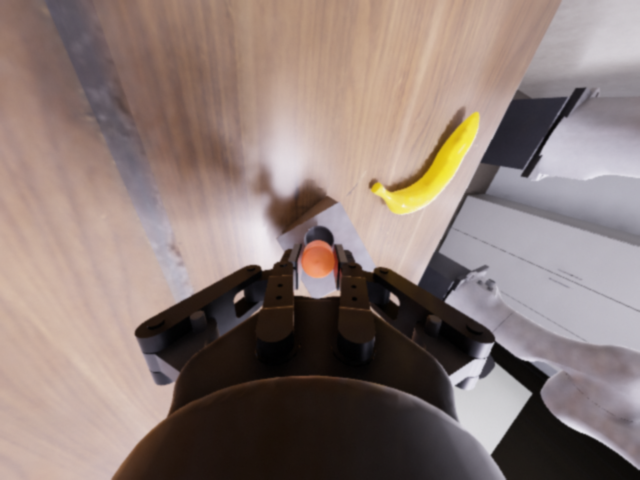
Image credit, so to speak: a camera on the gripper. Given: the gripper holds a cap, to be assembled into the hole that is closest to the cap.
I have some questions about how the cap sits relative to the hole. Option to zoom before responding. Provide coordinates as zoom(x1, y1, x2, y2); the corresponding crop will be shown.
zoom(280, 200, 380, 300)
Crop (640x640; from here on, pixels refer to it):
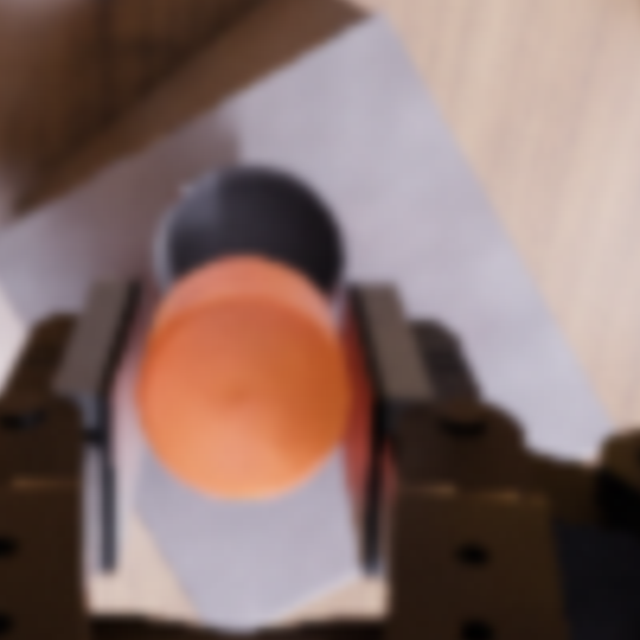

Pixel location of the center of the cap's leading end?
(244, 351)

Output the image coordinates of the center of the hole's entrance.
(249, 260)

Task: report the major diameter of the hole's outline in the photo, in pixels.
192 px

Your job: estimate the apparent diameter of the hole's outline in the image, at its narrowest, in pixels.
187 px

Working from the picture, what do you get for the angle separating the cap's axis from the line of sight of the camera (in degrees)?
14°

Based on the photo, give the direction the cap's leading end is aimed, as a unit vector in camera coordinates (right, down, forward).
[0.00, -0.16, 0.99]

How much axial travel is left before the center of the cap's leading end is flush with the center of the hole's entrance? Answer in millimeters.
Unclear when looking along the axis: about 0 to 13 mm. A look from the side would settle it.

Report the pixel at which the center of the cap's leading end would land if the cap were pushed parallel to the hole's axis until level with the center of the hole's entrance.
(248, 338)

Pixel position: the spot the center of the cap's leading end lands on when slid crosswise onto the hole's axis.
(245, 270)

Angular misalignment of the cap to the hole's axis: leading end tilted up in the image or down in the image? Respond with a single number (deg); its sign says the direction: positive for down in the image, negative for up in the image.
-1

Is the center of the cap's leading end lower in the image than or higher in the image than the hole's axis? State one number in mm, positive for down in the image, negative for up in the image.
11.8

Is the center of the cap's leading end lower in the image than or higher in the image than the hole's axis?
lower

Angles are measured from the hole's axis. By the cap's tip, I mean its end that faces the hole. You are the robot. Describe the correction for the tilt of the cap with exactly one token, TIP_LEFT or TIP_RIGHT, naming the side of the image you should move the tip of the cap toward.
TIP_RIGHT

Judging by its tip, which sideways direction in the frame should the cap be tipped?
Right
